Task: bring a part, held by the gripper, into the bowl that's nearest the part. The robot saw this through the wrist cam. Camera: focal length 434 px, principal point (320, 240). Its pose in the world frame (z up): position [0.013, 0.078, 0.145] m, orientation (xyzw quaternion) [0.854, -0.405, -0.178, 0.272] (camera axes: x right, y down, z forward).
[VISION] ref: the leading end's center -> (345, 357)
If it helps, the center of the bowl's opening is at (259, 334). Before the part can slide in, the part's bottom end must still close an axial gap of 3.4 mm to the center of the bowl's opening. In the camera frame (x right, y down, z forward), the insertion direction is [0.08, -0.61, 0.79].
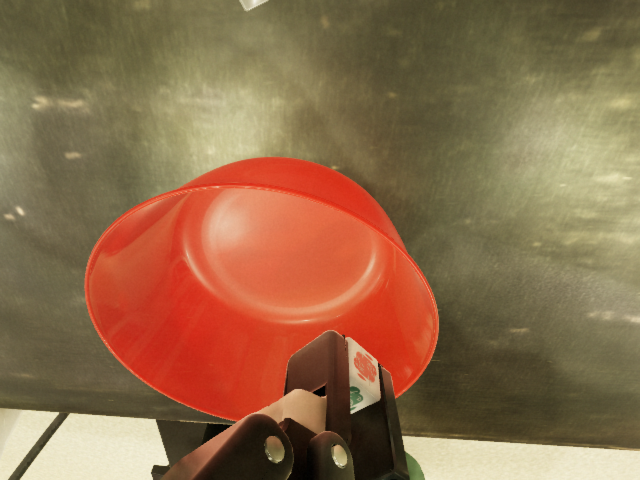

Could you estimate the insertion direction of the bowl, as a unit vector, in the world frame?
[0.00, 0.00, -1.00]
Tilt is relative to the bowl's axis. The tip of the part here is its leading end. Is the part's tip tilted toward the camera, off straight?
No.
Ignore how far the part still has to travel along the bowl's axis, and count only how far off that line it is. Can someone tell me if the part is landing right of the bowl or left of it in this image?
It's landing right of it.
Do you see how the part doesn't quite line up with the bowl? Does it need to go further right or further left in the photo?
It needs to go further left.
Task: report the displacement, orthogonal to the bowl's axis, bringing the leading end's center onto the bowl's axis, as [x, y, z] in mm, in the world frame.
[-14.3, 26.5, 0.0]
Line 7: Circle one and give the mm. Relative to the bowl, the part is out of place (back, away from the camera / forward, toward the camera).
Back, away from the camera, 1.3 mm
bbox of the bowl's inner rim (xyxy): [88, 187, 434, 425]
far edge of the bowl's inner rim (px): (255, 423)
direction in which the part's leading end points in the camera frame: [0.04, -0.57, 0.82]
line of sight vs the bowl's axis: 51.4°
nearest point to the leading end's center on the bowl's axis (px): (257, 342)
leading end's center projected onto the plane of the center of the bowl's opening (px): (346, 349)
